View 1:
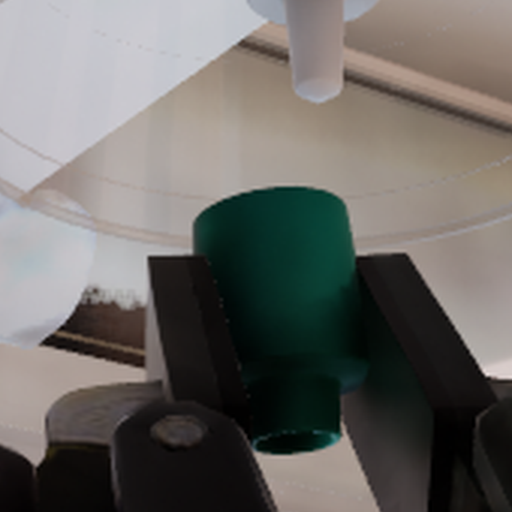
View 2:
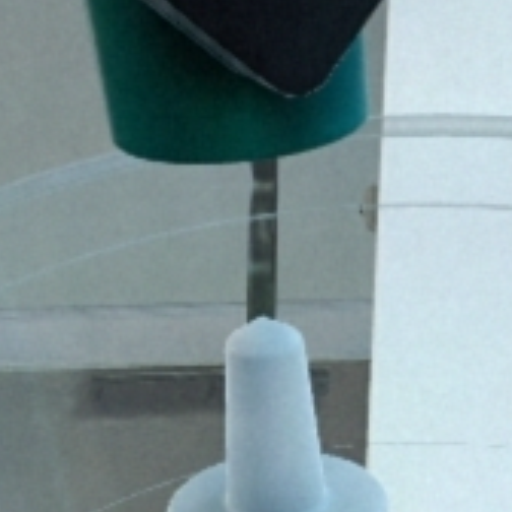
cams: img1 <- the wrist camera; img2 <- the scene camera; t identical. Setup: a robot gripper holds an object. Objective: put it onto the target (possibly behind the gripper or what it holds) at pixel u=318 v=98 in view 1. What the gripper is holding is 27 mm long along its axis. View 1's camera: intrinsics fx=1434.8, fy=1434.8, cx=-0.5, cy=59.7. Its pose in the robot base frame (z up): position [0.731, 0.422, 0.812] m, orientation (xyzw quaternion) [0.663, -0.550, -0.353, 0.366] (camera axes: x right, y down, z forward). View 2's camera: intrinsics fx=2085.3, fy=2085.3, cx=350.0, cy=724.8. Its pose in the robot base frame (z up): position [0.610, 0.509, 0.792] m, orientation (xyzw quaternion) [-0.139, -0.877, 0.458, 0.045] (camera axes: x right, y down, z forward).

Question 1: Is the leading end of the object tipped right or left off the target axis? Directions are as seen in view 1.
left

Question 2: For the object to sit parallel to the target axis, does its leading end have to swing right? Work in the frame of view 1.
yes

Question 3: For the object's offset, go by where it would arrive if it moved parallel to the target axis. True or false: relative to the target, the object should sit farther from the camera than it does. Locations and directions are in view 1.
True

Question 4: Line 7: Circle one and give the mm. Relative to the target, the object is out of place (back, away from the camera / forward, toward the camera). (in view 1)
Forward, toward the camera, 4.7 mm
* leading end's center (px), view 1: (268, 215)
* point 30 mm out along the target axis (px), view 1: (329, 327)
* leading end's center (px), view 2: (240, 131)
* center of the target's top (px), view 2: (262, 323)
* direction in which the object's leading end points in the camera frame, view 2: [0.11, 0.84, 0.53]
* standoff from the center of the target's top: 17.8 mm
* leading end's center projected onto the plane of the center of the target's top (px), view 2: (259, 369)
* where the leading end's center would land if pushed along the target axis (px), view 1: (264, 83)

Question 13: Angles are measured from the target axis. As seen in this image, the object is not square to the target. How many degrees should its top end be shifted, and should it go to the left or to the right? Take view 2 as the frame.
3.4 degrees, to the right

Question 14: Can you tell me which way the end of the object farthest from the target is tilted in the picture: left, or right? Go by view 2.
Left
